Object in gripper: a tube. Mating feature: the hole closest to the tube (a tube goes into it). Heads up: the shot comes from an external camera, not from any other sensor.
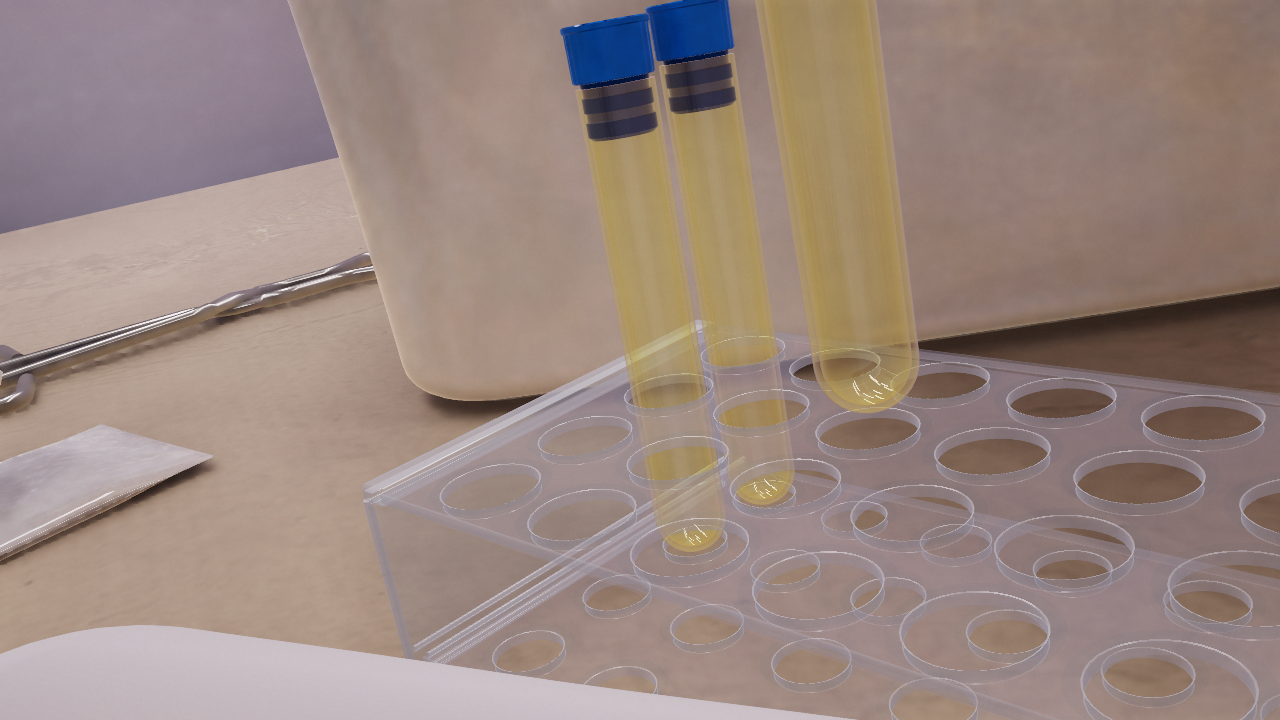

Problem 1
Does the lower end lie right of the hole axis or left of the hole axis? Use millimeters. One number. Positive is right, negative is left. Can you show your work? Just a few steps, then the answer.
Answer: Lower end at [872, 409], hole at [911, 511]
Gap along the axis ≈ 14.1 mm
Pushed straight in, it lands at [886, 522]
Its miss has a component of 26.2 px left
Scale that way ≈ 8.86 px/mm
Offset = 26.2 / 8.86 = 3.0 mm
Final answer: -3.0
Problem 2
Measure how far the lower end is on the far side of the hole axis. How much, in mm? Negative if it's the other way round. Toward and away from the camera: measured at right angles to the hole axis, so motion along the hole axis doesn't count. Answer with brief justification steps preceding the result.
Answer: Lower end at [872, 409], hole at [911, 511]
Gap along the axis ≈ 14.1 mm
Pushed straight in, it lands at [886, 522]
Its miss has a component of 8.5 px toward the camera
Scale that way ≈ 4.04 px/mm
Offset = 8.5 / 4.04 = 2.1 mm
Final answer: -2.1
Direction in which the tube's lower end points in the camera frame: [0.19, 0.93, 0.32]
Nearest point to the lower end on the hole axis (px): [898, 399]
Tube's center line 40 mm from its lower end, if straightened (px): [828, 43]
